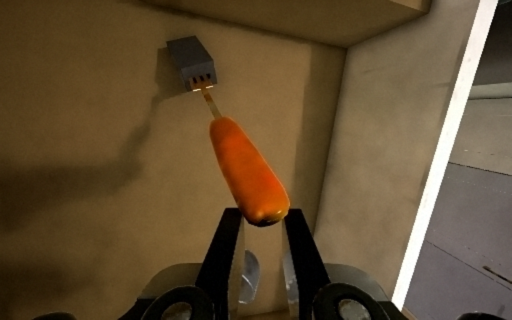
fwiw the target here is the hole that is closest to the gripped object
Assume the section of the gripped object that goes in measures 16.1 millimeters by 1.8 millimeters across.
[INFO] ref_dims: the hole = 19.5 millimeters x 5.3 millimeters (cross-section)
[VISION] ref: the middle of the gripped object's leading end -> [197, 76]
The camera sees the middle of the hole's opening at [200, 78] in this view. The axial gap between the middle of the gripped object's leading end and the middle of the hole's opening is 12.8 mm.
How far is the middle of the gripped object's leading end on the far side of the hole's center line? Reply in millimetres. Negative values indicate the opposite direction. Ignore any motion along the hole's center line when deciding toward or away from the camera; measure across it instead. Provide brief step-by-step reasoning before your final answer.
Leading end at [197, 76], hole at [200, 78]
Gap along the axis ≈ 12.8 mm
Pushed straight in, it lands at [192, 69]
Its miss has a component of 12.1 px closer to the camera
Scale that way ≈ 1.05 px/mm
Offset = 12.1 / 1.05 = 11.5 mm
Final answer: -11.5

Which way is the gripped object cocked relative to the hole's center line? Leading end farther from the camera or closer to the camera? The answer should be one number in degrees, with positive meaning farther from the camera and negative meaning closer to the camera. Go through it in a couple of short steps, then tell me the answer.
Leading end at [197, 76]
50 mm back along its center line: [210, 99]
If it were straight, that would be at [218, 112]
The difference has a component of 13.4 px closer to the camera
At about 1.14 px/mm, that's 13.4 / 1.14 = 11.8 mm
Its tail end leans asin(11.8 / 50) = 14° that way, so its leading end points farther from the camera
Final answer: 14

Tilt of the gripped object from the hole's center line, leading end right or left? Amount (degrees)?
0°
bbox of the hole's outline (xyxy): [189, 73, 210, 83]
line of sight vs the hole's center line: 33°
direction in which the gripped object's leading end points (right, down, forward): [-0.38, -0.60, 0.70]
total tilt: 14°
